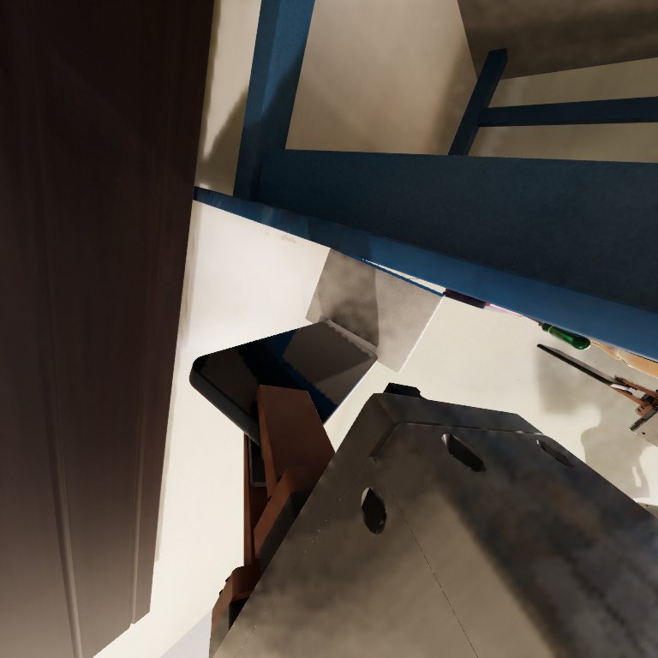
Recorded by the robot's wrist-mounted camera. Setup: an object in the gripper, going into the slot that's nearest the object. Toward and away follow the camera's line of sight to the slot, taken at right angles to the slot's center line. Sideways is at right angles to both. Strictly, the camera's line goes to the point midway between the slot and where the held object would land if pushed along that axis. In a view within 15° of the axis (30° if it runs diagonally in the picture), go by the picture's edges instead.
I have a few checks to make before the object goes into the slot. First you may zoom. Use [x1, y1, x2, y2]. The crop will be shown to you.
[190, 240, 450, 500]
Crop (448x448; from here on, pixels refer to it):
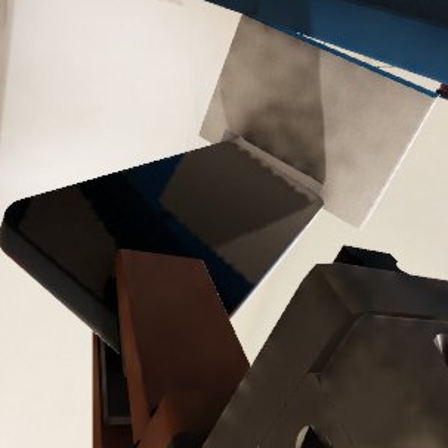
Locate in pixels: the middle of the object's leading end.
(274, 174)
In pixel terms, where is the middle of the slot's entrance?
(269, 162)
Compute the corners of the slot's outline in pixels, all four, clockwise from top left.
(225, 128), (323, 183), (316, 198), (220, 142)
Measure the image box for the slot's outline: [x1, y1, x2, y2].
[220, 128, 323, 198]
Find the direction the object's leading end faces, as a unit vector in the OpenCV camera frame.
[0.40, -0.15, 0.90]
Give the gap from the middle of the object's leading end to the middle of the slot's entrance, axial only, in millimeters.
2 mm
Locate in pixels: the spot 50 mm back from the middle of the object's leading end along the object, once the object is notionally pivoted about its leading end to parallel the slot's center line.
(236, 194)
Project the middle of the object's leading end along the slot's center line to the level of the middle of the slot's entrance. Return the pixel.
(275, 173)
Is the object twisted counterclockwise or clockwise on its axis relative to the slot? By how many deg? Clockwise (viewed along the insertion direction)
Clockwise, 3 deg
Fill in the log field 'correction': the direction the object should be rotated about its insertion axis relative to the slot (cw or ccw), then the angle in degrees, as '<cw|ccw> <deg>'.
ccw 3
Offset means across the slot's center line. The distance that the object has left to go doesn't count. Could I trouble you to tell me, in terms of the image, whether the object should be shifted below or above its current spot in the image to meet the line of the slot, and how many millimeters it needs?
Above, 9 mm
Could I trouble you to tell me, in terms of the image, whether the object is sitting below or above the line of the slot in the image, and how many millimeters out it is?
Below, 9 mm
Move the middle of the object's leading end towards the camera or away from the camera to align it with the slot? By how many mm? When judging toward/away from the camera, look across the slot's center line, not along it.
0 mm
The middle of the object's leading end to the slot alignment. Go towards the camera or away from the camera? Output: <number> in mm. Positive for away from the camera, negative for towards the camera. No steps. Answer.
0
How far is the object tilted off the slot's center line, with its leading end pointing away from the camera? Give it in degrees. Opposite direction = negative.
4
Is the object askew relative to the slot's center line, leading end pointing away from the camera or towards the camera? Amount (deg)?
Away, 4 deg
